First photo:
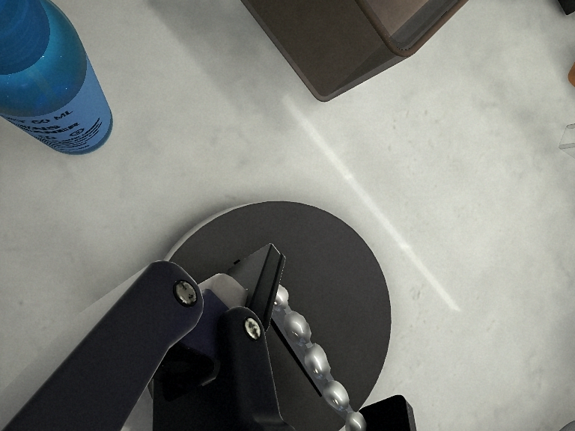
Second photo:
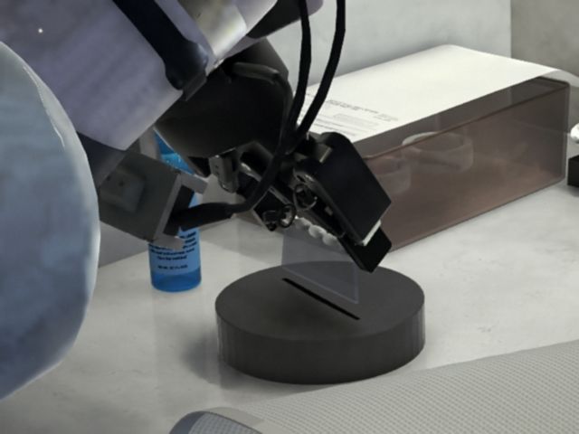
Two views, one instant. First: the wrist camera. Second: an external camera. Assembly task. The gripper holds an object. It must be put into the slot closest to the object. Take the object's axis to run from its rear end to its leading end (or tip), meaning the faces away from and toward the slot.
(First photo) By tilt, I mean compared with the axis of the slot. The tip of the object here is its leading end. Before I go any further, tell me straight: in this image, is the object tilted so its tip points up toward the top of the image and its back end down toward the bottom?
No
